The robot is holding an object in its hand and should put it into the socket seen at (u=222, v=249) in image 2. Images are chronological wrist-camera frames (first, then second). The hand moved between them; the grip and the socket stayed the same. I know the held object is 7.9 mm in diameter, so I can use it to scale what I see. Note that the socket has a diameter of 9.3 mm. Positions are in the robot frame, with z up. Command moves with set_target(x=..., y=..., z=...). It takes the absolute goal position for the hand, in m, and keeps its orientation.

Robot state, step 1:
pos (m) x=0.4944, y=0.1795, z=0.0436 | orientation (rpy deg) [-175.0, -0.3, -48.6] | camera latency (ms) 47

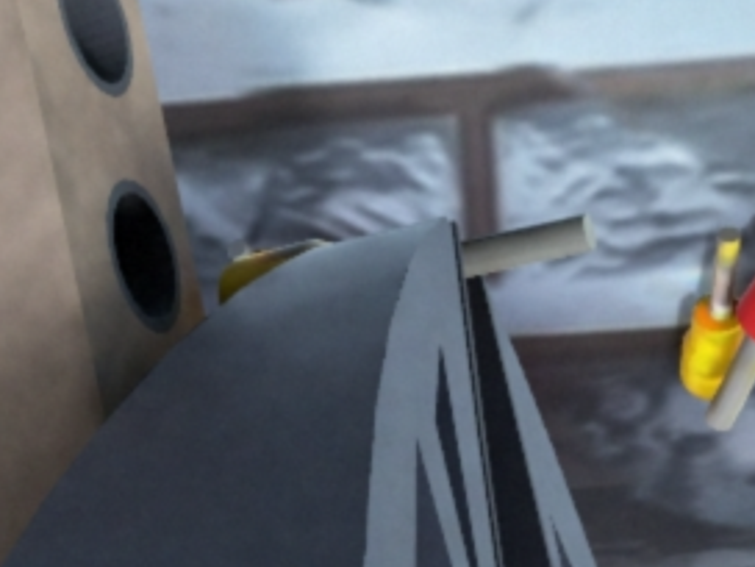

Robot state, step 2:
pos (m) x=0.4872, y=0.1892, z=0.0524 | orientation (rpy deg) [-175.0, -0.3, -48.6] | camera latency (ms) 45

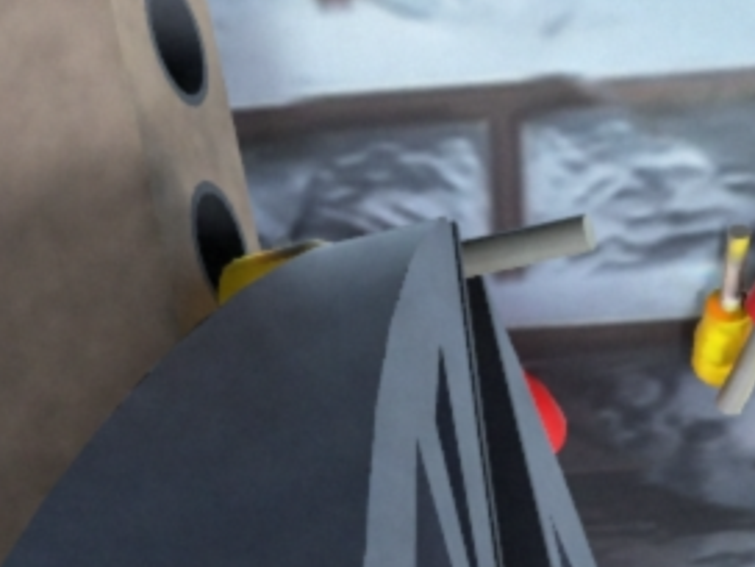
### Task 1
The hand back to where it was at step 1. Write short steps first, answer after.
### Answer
Now at x=0.4872, y=0.1892, z=0.0524
Move by x=0.0072, y=-0.0097, z=-0.0088
x: 0.4872 + 0.0072 = 0.4944
y: 0.1892 - 0.0097 = 0.1795
z: 0.0524 - 0.0088 = 0.0436
Answer: set_target(x=0.4944, y=0.1795, z=0.0436)
